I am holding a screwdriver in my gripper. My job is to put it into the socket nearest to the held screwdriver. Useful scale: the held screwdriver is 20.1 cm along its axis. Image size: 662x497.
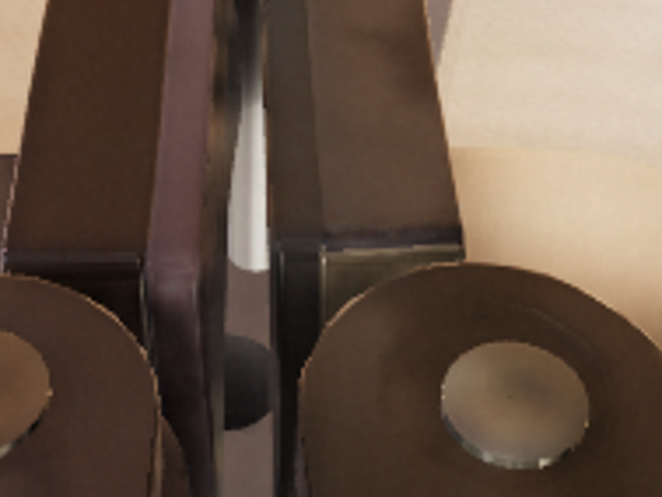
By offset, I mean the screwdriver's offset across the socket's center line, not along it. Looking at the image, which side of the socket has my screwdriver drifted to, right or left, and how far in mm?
Right, 2.8 mm
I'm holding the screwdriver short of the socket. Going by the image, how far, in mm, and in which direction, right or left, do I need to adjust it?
2.8 mm, left
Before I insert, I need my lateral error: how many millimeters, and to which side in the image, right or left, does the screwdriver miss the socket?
2.8 mm, right
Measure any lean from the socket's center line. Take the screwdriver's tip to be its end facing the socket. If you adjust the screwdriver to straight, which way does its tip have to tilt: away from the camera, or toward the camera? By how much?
Away from the camera, 3 degrees
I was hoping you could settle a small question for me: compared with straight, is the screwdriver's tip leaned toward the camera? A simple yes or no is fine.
Yes
